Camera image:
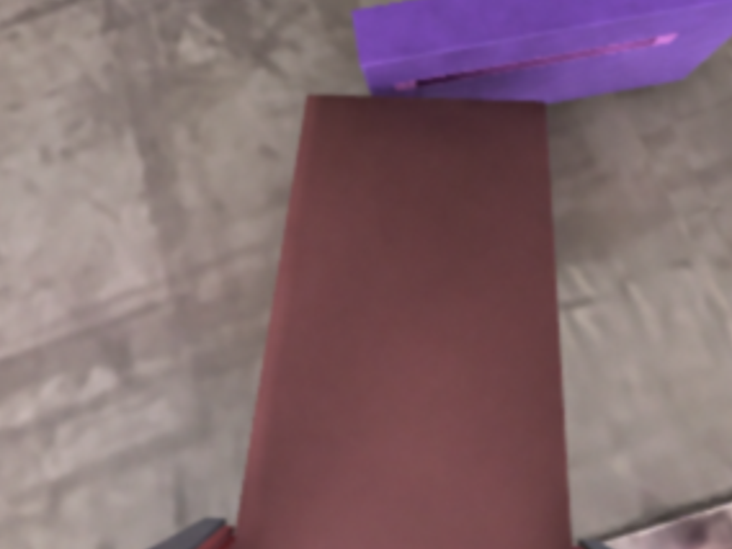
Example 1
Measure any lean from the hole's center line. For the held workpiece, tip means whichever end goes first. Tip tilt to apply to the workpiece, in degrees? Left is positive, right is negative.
+10°
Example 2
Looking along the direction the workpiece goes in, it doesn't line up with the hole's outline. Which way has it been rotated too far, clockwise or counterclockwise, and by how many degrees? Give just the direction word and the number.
clockwise 3
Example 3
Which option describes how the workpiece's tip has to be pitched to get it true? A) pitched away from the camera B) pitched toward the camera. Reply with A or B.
B
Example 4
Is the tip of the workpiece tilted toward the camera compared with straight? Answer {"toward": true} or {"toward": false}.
{"toward": false}
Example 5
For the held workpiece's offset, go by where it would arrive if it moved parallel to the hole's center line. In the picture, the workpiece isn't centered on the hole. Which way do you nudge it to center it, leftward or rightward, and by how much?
Rightward, 33 mm
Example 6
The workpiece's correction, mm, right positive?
33 mm
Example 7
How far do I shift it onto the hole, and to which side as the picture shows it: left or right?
33 mm to the right
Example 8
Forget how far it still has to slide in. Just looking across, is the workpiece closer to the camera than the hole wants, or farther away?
closer
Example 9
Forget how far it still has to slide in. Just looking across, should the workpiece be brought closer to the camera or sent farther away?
farther away
